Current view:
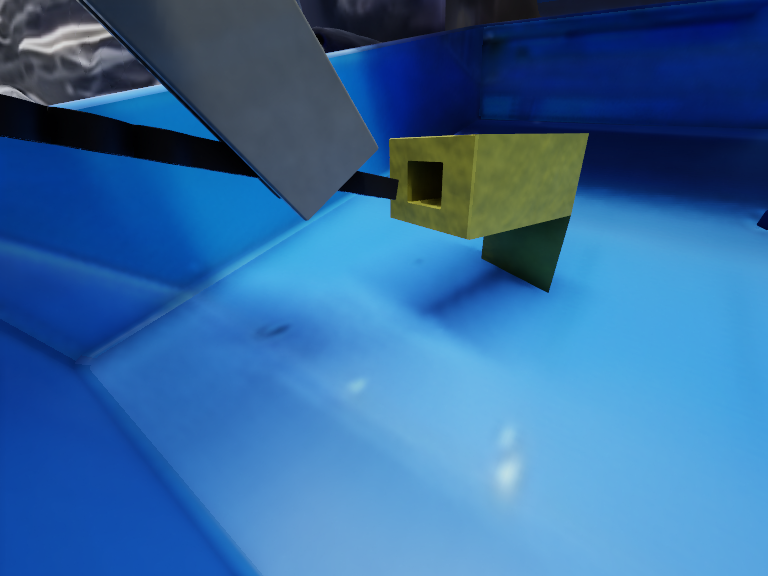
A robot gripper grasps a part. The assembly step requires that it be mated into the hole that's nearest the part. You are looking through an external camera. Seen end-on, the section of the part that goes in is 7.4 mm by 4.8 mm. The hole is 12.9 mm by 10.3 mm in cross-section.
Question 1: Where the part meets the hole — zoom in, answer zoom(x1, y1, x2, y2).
zoom(300, 90, 450, 240)
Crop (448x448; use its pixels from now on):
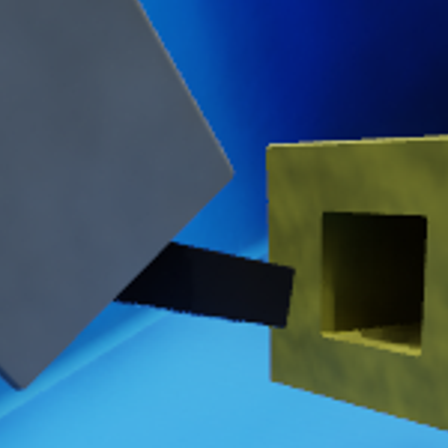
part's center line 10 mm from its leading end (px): (161, 277)
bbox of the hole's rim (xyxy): [320, 211, 428, 356]
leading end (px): (264, 296)
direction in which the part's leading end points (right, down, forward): [0.81, -0.03, 0.59]
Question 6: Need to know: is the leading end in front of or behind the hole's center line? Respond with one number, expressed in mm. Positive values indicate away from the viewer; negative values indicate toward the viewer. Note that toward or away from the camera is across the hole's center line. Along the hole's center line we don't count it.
6.7
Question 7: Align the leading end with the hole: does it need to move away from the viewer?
no
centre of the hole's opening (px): (369, 281)
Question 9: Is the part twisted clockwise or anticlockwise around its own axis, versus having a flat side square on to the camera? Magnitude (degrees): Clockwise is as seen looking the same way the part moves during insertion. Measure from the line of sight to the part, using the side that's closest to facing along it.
anticlockwise, 3°
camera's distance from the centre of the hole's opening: 8.2 cm
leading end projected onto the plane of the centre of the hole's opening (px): (319, 290)
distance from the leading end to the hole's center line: 6.7 mm
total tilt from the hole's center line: 13°
